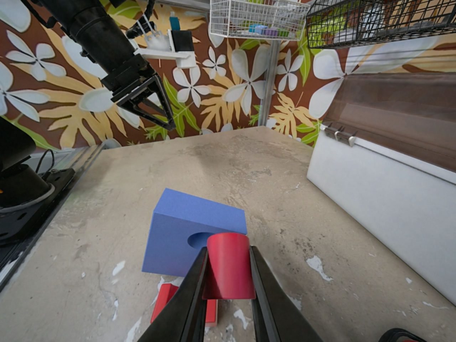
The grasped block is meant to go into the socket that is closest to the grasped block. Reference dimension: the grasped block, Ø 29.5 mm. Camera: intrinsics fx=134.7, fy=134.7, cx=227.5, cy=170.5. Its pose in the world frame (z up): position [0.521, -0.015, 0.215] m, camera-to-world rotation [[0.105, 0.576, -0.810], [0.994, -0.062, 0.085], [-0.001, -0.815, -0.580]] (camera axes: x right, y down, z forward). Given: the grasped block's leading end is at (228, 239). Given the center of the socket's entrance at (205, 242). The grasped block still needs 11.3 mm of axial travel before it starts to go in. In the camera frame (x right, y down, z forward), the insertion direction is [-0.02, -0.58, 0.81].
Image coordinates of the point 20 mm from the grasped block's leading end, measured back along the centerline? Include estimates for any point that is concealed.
(228, 275)
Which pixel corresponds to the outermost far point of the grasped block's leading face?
(226, 245)
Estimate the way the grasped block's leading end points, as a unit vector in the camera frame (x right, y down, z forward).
[-0.01, -0.72, 0.69]
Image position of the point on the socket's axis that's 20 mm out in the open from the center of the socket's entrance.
(202, 268)
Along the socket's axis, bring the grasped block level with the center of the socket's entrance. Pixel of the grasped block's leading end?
(228, 225)
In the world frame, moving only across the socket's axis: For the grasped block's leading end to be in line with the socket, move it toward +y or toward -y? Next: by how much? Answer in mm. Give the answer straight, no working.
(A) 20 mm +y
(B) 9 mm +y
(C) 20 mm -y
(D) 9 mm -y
C
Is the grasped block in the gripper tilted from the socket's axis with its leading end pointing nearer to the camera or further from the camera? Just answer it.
Nearer
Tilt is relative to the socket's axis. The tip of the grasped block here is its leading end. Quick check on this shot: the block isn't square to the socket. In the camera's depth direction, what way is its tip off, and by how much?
Toward the camera, 11°
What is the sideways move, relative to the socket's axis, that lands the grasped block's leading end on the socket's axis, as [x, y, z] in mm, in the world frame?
[-1.7, -19.6, -25.1]
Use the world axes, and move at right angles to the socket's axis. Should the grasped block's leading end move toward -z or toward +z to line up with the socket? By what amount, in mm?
25 mm -z
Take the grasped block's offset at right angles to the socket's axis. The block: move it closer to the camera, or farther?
Farther
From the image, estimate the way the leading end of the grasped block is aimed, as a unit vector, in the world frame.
[-0.98, 0.09, 0.19]
